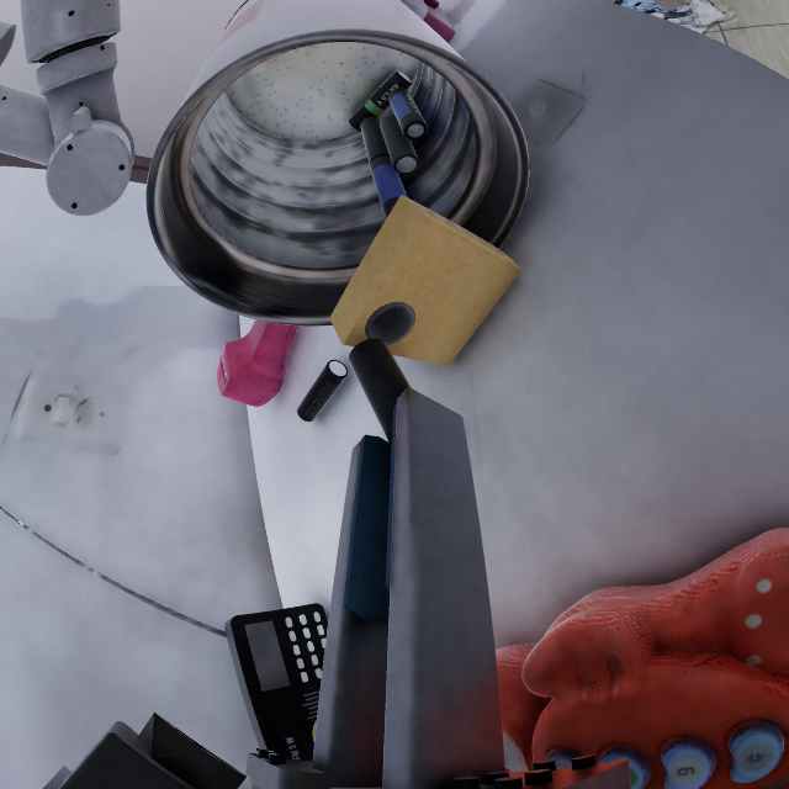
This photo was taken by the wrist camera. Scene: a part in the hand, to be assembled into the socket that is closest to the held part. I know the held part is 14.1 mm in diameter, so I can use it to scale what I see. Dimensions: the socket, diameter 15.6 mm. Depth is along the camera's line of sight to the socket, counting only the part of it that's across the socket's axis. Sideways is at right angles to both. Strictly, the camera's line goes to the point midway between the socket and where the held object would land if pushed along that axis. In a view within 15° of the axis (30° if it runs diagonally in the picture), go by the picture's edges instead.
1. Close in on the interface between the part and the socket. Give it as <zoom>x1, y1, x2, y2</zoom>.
<zoom>280, 270, 460, 450</zoom>
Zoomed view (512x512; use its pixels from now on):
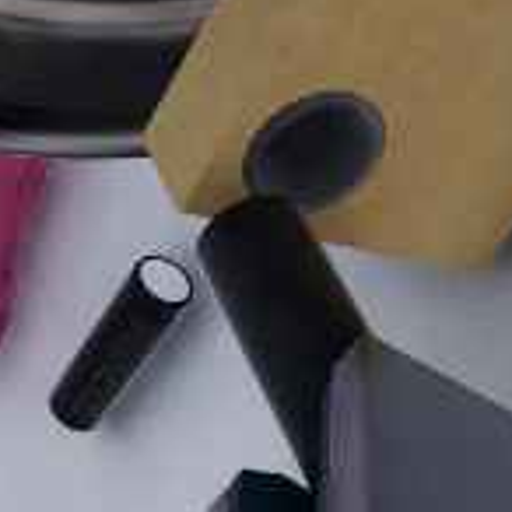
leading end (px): (243, 225)
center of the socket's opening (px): (315, 155)
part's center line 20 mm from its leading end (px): (312, 353)
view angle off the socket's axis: 45 deg
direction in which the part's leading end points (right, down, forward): [-0.42, -0.78, 0.46]
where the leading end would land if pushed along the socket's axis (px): (238, 215)

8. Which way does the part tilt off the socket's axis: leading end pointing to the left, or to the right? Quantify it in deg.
0 deg

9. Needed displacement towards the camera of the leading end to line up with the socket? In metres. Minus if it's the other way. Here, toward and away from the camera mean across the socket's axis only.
0.0023

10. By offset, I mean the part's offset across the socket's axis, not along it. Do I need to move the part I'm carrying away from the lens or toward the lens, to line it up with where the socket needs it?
I need to move it toward the lens.

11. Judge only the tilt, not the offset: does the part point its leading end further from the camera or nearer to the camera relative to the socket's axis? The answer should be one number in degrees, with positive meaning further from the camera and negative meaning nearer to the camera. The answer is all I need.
-9

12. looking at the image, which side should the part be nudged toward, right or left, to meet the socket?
right

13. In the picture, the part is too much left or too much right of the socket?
Too much left
